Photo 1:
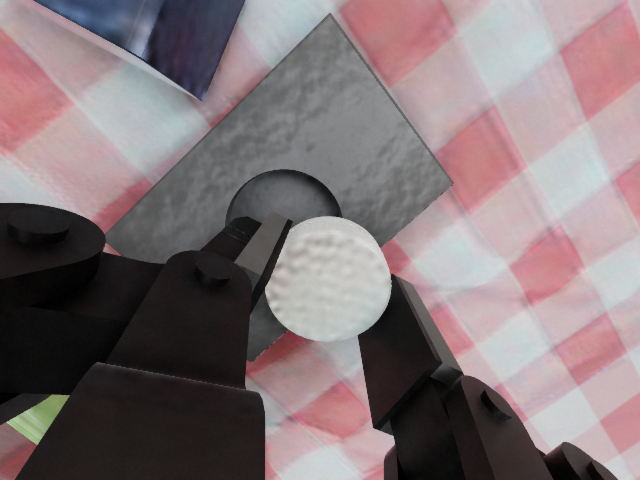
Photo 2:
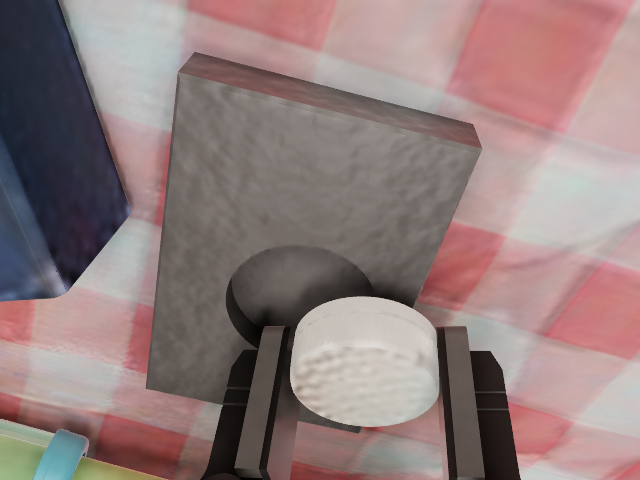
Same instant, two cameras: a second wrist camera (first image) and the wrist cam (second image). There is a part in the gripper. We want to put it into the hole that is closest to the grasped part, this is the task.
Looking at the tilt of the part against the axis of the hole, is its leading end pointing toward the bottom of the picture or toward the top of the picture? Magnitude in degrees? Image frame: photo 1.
up, 7.0°

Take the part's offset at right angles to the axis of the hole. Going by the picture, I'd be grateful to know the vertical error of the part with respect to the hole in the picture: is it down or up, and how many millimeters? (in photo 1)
Down, 11 mm

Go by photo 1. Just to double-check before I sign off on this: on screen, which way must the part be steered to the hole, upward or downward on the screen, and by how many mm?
Upward, 11 mm

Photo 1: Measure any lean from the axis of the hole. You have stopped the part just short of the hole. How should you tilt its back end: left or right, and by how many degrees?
Right, 6.8°

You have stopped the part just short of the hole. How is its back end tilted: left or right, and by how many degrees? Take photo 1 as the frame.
Left, 6.8°
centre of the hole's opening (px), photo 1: (285,229)
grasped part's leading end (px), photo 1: (327,270)
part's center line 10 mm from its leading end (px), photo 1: (327,285)
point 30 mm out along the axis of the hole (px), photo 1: (284,253)
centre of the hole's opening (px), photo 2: (301,307)
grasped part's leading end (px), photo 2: (366,343)
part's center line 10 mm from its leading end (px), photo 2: (364,377)
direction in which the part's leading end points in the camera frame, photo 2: [0.09, -0.68, 0.72]
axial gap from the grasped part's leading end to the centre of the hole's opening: 10 mm
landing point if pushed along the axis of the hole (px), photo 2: (366,316)
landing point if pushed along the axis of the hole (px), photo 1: (323,260)
